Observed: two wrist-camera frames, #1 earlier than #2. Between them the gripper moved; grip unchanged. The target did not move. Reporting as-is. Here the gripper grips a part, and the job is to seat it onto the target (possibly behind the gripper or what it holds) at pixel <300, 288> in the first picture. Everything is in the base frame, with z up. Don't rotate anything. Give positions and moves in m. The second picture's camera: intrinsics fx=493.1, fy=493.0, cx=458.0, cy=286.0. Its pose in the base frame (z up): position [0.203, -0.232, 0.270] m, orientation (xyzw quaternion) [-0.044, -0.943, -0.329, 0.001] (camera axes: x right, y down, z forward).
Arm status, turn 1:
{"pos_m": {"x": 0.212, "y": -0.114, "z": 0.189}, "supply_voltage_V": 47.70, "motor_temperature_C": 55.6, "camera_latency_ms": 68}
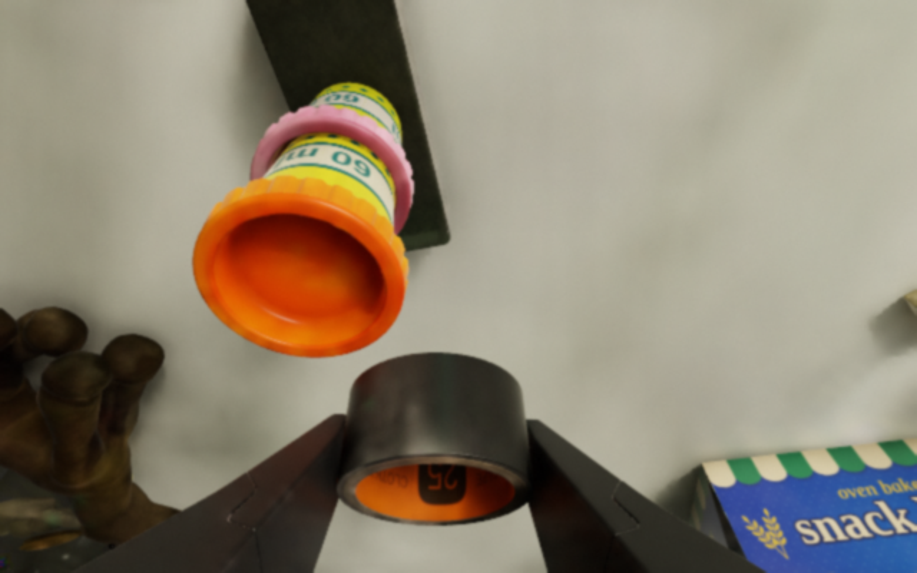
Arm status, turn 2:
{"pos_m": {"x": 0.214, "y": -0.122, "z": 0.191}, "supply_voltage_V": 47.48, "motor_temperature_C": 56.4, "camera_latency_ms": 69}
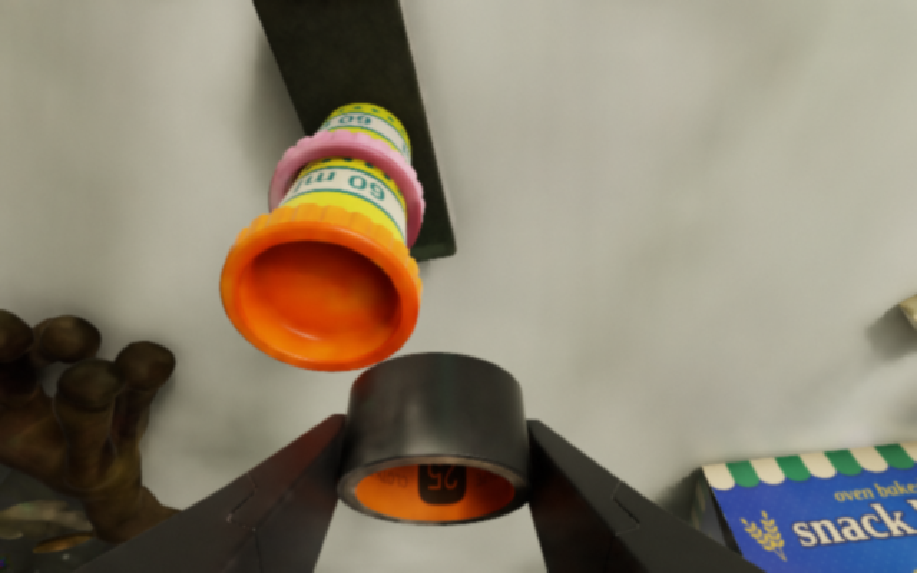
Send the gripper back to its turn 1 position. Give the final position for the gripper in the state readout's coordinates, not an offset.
{"x": 0.212, "y": -0.114, "z": 0.189}
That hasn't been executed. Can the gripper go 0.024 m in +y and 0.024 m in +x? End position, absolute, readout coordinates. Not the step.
{"x": 0.238, "y": -0.098, "z": 0.191}
